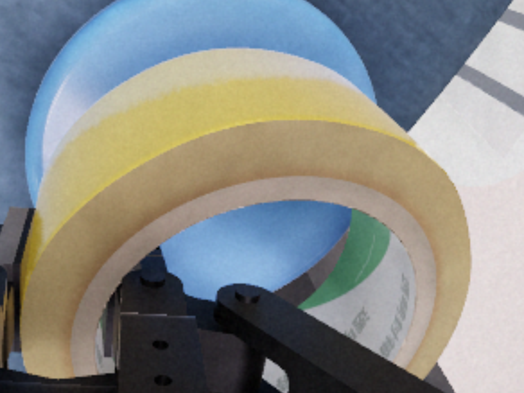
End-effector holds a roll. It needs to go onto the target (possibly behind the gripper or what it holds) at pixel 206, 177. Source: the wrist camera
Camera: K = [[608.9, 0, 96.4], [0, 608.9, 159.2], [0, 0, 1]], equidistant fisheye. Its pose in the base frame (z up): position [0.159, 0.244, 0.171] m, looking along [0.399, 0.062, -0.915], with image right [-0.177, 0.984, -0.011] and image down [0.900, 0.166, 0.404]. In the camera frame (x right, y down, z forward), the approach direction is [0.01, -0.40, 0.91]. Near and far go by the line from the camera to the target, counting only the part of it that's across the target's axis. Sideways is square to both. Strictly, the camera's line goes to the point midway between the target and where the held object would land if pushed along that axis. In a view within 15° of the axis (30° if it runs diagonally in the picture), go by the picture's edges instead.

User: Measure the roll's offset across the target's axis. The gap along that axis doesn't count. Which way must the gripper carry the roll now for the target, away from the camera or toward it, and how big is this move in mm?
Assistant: Toward the camera, 15 mm.
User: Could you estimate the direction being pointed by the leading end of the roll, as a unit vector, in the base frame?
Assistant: [-0.04, -0.03, -1.00]
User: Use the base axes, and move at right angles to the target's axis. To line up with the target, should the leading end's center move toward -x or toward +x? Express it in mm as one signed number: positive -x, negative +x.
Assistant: 12
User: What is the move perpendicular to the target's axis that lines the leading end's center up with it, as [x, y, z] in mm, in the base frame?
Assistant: [-12.3, -8.1, 0.0]
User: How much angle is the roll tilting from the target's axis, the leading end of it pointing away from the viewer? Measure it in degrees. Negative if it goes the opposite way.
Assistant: -3
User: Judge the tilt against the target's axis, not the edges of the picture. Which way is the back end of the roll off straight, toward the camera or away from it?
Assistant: Away from the camera, by 3°.
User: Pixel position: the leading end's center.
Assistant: (225, 229)
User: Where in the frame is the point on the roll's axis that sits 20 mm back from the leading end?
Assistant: (239, 270)
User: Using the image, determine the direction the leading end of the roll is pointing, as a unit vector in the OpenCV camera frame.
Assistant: [-0.01, -0.45, 0.89]
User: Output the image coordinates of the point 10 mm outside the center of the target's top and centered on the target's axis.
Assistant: (211, 193)
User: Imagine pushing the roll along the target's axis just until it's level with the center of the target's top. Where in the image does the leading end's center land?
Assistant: (221, 218)
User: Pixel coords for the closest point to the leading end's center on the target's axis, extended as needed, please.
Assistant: (209, 187)
